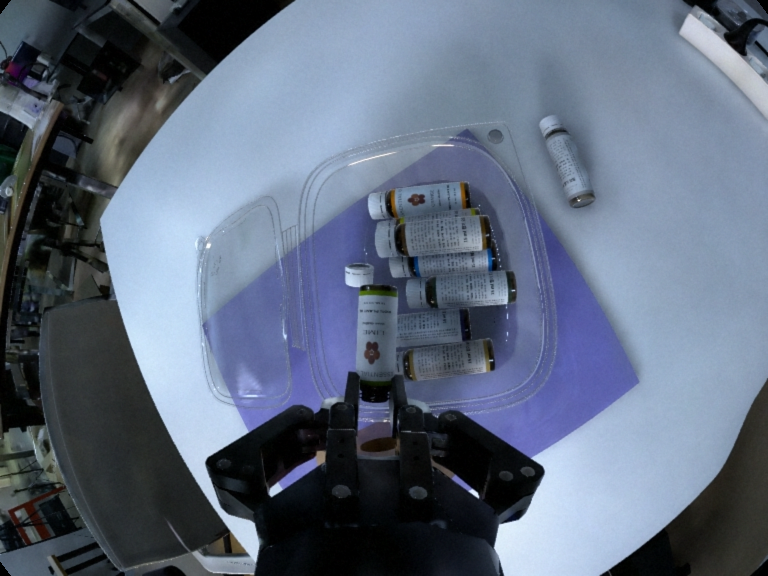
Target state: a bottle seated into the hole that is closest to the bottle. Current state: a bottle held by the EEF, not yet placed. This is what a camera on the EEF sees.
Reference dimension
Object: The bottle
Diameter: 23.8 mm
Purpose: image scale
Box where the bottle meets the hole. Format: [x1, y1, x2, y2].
[260, 240, 520, 500]
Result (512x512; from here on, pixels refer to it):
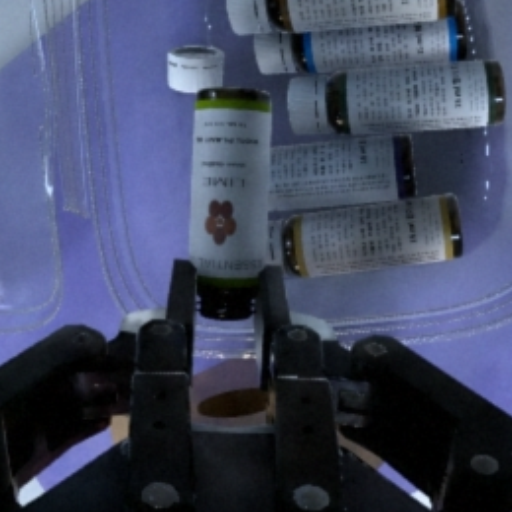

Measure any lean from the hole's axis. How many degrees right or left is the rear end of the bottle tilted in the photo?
11° right.

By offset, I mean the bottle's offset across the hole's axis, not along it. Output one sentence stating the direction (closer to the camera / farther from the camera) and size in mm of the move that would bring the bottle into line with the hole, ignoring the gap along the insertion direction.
Move it 4 mm closer to the camera.

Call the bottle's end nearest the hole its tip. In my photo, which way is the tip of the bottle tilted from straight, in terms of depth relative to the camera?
Away from the camera

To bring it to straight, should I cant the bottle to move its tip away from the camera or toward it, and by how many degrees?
Tip toward the camera, 3°
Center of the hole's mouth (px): (240, 402)
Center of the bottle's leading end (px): (225, 315)
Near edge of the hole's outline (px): (242, 416)
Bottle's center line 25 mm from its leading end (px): (228, 236)
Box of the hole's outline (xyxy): [196, 387, 283, 417]
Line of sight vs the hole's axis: 72°
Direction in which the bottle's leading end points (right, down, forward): [-0.04, 0.99, -0.12]
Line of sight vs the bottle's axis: 77°
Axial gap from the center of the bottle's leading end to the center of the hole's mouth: 28 mm
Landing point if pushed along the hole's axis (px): (239, 398)
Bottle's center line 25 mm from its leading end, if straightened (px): (212, 237)
